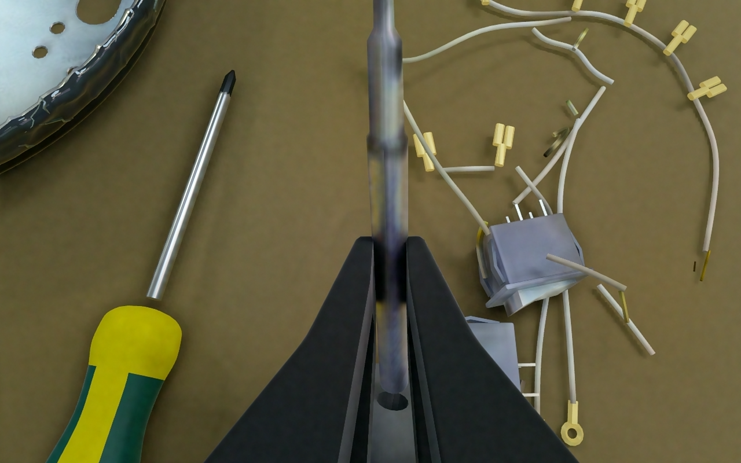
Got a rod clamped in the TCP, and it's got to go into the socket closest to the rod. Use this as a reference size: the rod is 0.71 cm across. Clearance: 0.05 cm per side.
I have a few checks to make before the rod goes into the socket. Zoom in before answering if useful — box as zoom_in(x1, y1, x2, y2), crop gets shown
zoom_in(320, 240, 520, 440)
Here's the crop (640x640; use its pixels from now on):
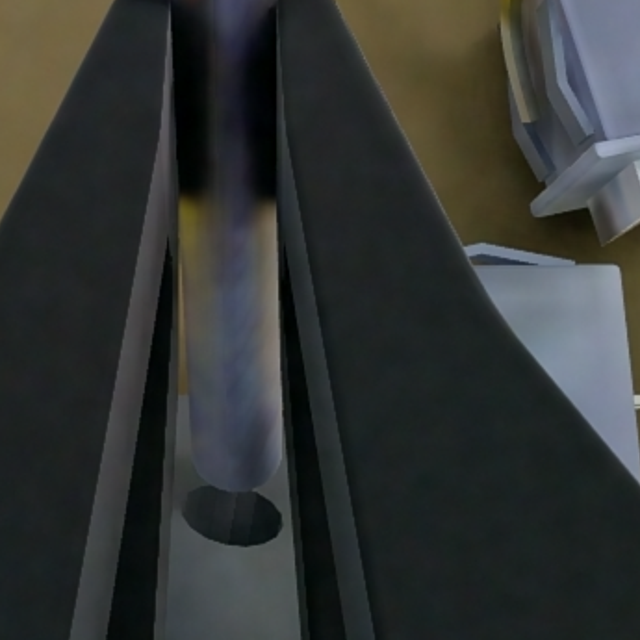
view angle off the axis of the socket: 57 deg
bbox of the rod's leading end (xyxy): [191, 422, 281, 498]

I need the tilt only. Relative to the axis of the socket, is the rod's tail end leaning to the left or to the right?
left

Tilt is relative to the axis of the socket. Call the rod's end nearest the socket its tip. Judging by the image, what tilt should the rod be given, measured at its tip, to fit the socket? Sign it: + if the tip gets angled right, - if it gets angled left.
-7°
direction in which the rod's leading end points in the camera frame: [0.05, 0.79, 0.61]
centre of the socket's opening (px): (231, 514)
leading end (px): (236, 460)

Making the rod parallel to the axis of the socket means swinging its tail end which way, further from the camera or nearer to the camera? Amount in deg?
further, 23 deg
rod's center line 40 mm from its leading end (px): (226, 79)
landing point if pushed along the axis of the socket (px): (227, 511)
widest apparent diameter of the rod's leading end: 91 px
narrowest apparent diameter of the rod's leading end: 76 px

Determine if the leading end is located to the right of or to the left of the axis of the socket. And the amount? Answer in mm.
left, 0.3 mm
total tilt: 24 deg
